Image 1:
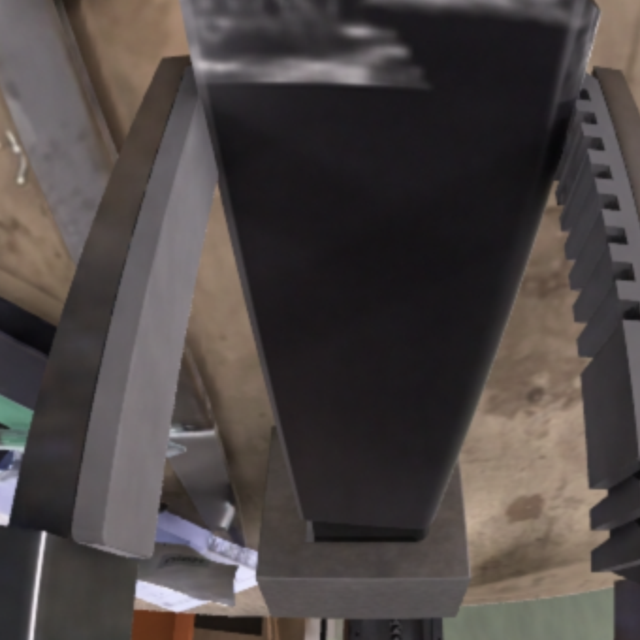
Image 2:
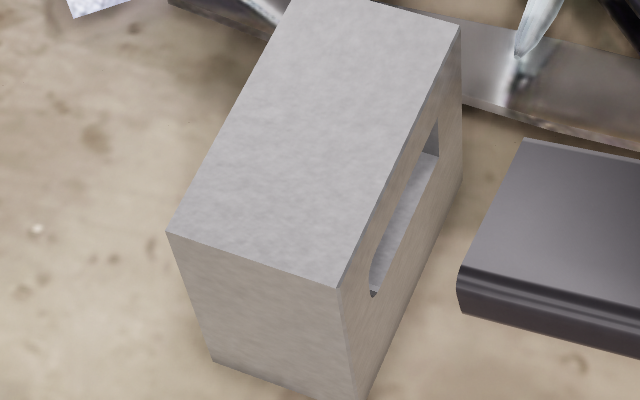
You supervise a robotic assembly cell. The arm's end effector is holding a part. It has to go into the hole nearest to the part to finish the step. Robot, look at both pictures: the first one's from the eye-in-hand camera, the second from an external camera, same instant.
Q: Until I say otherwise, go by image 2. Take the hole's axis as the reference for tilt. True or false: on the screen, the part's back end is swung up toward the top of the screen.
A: True

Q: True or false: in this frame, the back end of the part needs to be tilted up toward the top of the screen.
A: False

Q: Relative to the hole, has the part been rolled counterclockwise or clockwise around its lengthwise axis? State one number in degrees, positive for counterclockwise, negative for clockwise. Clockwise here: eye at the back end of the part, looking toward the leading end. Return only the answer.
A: -4

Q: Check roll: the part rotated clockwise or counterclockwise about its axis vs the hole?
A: clockwise

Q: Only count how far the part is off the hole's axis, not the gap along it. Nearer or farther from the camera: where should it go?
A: farther

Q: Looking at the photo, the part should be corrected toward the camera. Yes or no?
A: No

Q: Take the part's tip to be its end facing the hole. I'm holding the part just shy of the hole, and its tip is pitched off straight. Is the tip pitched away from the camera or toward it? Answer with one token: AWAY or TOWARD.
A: AWAY

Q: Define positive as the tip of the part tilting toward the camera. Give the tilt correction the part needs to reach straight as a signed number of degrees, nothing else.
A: 10
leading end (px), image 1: (369, 502)
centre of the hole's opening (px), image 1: (368, 520)
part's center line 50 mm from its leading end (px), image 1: (373, 433)
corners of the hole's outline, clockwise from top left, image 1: (308, 499), (427, 499), (430, 541), (305, 541)
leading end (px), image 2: (494, 228)
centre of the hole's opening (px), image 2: (404, 210)
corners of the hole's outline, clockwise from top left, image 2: (437, 116), (439, 157), (371, 305), (366, 269)
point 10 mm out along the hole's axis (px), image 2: (445, 223)
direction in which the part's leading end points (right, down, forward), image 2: [-0.87, -0.20, 0.44]
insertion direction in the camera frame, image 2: [-0.91, -0.29, 0.28]
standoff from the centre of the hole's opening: 22 mm
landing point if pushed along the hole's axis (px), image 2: (403, 200)
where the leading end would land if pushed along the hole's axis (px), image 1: (368, 533)
